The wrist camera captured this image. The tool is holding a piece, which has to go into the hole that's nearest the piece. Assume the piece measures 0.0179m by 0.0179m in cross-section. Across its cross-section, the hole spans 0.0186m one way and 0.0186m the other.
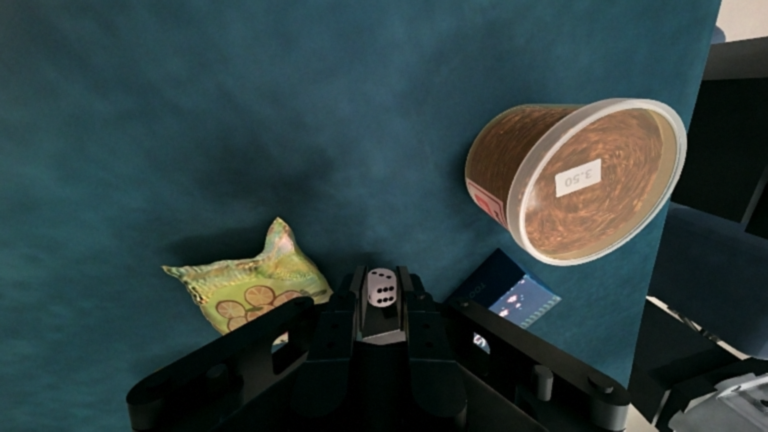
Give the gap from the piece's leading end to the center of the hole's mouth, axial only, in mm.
10.4 mm

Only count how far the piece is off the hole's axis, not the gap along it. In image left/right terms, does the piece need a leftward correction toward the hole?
No

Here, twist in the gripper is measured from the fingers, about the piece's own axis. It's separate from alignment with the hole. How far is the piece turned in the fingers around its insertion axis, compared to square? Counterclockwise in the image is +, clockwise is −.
18°

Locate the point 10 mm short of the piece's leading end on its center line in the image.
[381, 285]

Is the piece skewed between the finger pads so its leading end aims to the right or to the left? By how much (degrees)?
0 deg

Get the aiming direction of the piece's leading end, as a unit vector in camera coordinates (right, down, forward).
[-0.01, 0.95, 0.30]

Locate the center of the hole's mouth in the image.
[393, 305]

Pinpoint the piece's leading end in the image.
[381, 298]

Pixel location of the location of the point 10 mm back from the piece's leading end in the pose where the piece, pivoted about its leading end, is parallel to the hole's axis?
[381, 286]

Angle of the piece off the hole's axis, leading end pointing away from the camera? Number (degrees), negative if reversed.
-9

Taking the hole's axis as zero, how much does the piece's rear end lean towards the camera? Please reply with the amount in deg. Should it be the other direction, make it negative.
-9

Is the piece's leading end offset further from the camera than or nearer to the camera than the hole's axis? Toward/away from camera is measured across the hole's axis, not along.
nearer

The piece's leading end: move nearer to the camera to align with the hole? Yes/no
no

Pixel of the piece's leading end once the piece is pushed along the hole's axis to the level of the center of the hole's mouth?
[381, 309]
